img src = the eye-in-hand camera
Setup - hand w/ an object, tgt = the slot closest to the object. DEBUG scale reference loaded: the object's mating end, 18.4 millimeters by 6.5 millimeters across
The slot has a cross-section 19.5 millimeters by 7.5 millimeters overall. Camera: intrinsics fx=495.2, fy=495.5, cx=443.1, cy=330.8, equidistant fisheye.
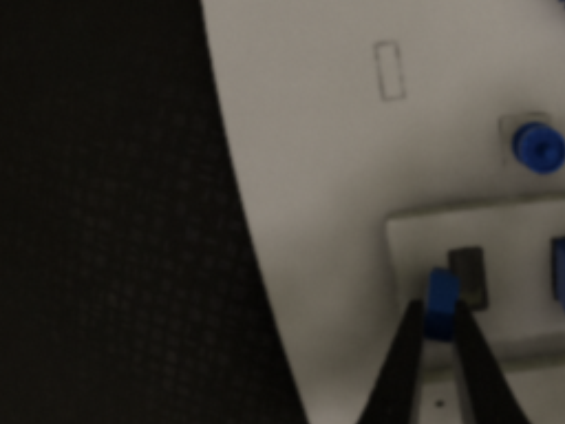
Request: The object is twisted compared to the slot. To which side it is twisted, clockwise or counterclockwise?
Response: Clockwise

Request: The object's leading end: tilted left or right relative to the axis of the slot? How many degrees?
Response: Left, 1°

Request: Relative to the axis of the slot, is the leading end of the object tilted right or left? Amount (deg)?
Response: Left, 1°
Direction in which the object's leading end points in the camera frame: [-0.04, -0.46, 0.89]
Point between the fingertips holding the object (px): (434, 308)
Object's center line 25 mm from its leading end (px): (439, 325)
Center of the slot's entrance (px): (468, 280)
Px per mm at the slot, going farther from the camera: 2.7
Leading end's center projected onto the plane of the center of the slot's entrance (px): (437, 290)

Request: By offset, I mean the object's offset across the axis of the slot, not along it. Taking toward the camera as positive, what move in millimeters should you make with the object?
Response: 2.4 mm

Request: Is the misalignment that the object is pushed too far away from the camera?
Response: Yes
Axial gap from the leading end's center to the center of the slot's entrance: 1.6 mm

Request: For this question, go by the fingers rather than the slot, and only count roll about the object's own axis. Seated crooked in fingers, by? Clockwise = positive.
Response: +12°

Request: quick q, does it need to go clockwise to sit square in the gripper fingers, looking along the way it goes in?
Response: no
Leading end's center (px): (437, 292)
